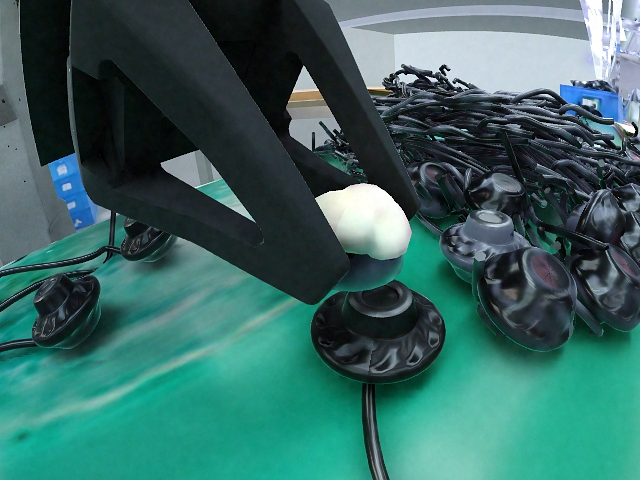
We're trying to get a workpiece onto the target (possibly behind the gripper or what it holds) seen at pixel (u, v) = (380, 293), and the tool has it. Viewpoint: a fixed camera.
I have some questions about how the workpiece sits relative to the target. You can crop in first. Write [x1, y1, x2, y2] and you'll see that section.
[220, 140, 450, 370]
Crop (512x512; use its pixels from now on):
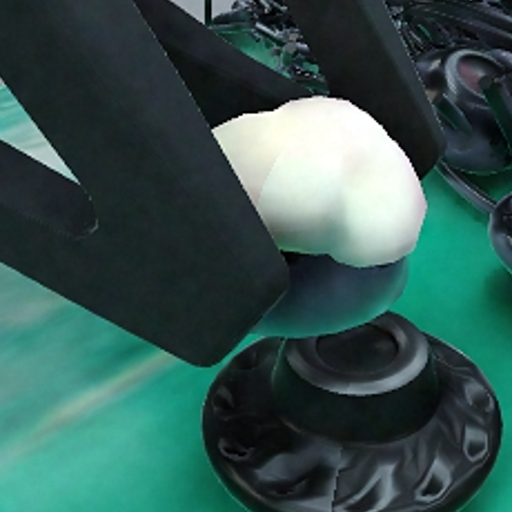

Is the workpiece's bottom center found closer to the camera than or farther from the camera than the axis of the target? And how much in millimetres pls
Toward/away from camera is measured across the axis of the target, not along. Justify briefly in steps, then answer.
Bottom at (294, 268), target at (357, 342)
Gap along the axis ≈ 13.4 mm
Pushed straight on, it lands at (295, 362)
Its miss has a component of 21.1 px closer to the camera
Scale that way ≈ 5.16 px/mm
Offset = 21.1 / 5.16 = 4.1 mm
So: 4.1 mm closer

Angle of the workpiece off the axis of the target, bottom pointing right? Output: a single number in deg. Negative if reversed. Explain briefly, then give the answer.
Bottom at (294, 268)
10 mm back along its center line: (291, 185)
If it were straight, that would be at (292, 185)
The difference has a component of 1.3 px left
At about 9.74 px/mm, that's 1.3 / 9.74 = 0.1 mm
Its upper end leans asin(0.1 / 10) = 1° that way, so its bottom points right
So: 1
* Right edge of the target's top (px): (431, 343)
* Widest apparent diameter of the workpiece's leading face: 228 px
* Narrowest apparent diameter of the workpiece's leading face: 122 px
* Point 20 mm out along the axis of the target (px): (363, 197)
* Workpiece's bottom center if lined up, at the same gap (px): (361, 250)
